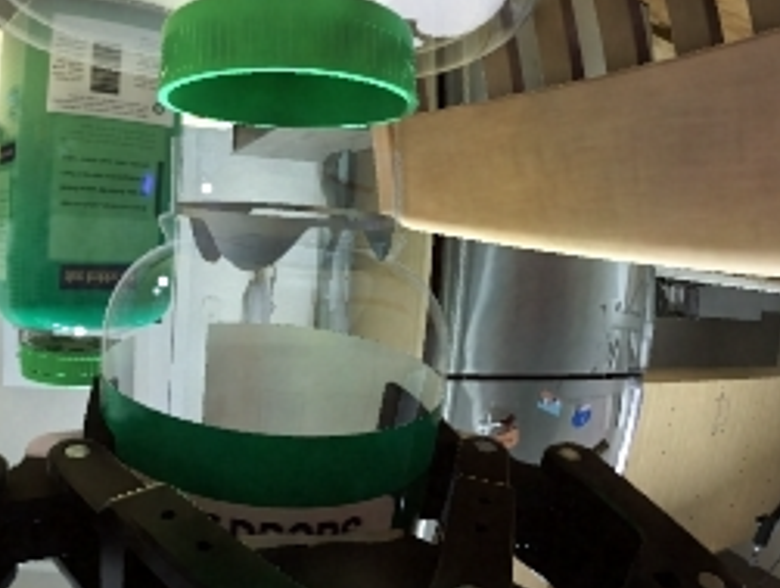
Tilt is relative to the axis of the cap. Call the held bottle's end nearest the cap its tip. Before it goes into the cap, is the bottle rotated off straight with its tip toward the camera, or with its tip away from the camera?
It's rotated with its tip toward the camera.
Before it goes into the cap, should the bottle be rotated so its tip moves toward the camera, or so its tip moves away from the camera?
It should be rotated so its tip moves away from the camera.
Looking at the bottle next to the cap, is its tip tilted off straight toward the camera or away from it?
Its tip is tilted off toward the camera.
